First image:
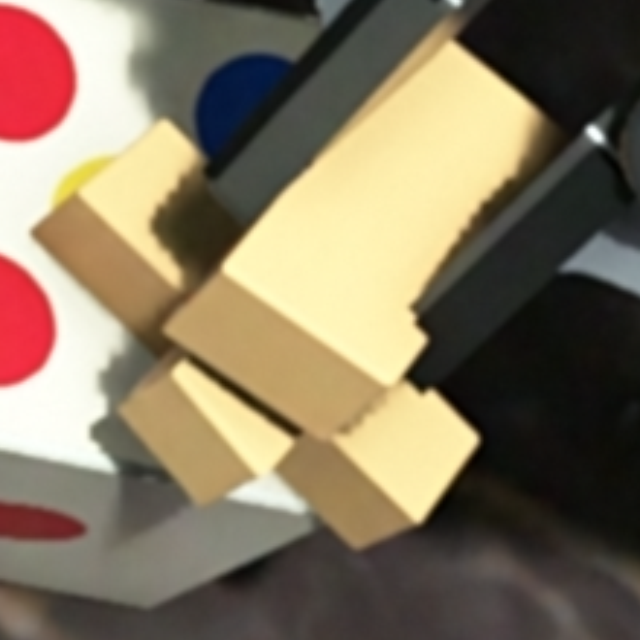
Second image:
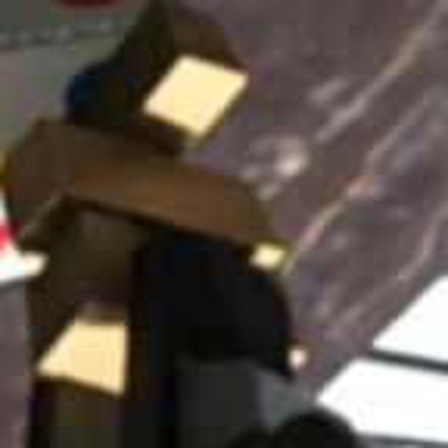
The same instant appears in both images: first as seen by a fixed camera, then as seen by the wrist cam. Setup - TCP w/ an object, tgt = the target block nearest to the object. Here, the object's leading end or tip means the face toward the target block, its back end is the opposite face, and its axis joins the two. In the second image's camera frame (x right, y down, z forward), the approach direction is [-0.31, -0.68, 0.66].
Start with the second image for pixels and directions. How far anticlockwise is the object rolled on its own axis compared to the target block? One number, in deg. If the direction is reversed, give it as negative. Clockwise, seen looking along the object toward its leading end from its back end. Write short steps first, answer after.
Across its leading end, its midline runs from [47, 248] to [258, 305]
Matched to the target block, that would run from [51, 244] to [254, 309]
So it's rolled about 3° anticlockwise
Answer: 3
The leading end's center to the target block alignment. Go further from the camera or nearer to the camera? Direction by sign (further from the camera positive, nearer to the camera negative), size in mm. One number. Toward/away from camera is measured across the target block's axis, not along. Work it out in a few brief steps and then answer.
The second image: leading end at [159, 278], target block at [155, 252]
The first image: leading end at [339, 264], target block at [350, 280]
Let g be the gap along the axis, d the offset away from the second image's camera, and s the offset to the right in the second image
s ≈ -0.8 mm
In the second image it looks 3.7 mm out along the axis: 0.8 g + 0.6 d = 3.7
In the first image it looks -0.1 mm out along the axis: 0.5 g - 0.76 d - 0.42 s = -0.1
Solving: g = 2.8 mm, d = 2.4 mm
Answer: -2.4
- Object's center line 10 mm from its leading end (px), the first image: [384, 221]
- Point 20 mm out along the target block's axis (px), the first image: [446, 220]
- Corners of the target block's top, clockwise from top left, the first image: [430, 96], [520, 192], [265, 478], [165, 376]
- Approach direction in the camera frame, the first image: [-0.50, 0.23, 0.84]
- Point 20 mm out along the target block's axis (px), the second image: [196, 368]
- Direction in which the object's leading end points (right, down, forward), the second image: [-0.18, -0.71, 0.68]
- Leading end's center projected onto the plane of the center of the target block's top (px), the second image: [154, 263]
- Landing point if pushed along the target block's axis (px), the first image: [326, 272]
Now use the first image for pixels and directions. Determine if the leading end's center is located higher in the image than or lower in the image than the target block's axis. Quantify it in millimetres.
Higher, 0.4 mm
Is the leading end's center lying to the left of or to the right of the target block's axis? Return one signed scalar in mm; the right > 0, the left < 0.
-2.5
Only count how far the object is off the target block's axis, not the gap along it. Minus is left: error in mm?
-2.5 mm
